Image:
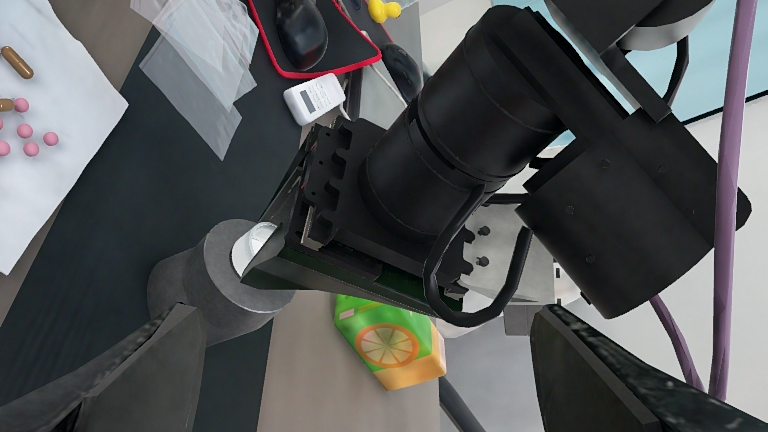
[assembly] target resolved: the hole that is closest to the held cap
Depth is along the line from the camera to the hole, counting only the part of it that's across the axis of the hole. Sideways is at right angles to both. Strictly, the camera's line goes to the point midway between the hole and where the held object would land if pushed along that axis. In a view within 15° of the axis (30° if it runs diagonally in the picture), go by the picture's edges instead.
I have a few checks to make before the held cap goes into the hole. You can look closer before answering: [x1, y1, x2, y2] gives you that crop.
[170, 220, 290, 340]
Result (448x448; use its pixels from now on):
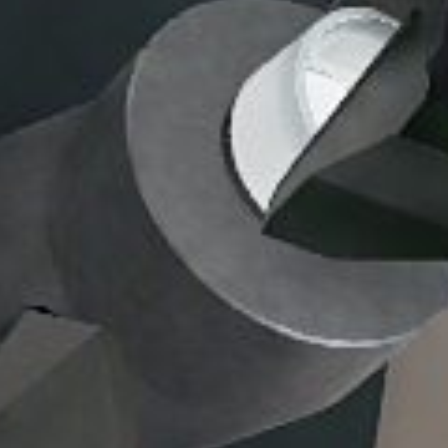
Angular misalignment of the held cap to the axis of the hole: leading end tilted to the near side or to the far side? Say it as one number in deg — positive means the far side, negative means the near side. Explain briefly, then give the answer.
Leading end at [312, 153]
10 mm back along its center line: [346, 129]
If it were straight, that would be at [345, 123]
The difference has a component of 3.5 px to the near side
At about 4.6 px/mm, that's 3.5 / 4.6 = 0.8 mm
Its tail end leans asin(0.8 / 10) = 5° that way, so its leading end points to the far side
Final answer: 5
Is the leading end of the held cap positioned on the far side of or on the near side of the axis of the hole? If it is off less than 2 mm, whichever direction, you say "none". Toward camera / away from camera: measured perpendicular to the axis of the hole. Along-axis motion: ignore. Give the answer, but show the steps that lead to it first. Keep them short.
Leading end at [312, 153], hole at [310, 164]
Gap along the axis ≈ 8.8 mm
Pushed straight in, it lands at [284, 180]
Its miss has a component of 29.5 px to the near side
Scale that way ≈ 4.58 px/mm
Offset = 29.5 / 4.58 = 6.4 mm
Final answer: Near side
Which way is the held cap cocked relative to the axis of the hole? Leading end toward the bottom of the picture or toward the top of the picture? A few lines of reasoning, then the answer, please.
Leading end at [312, 153]
10 mm back along its center line: [346, 129]
If it were straight, that would be at [345, 123]
The difference has a component of 5.2 px toward the bottom of the picture
At about 6.41 px/mm, that's 5.2 / 6.41 = 0.8 mm
Its tail end leans asin(0.8 / 10) = 5° that way, so its leading end points toward the top of the picture
Final answer: Up
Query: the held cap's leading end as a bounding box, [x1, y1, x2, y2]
[226, 63, 395, 247]
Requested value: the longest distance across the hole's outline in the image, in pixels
203 px
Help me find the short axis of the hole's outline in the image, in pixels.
147 px
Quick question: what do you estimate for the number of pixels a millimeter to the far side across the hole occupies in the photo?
4.5
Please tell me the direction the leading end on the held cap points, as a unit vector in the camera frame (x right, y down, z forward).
[-0.64, 0.43, 0.64]
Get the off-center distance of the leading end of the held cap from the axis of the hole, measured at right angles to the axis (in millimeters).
6.5 mm
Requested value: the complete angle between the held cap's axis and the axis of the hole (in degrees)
6 degrees
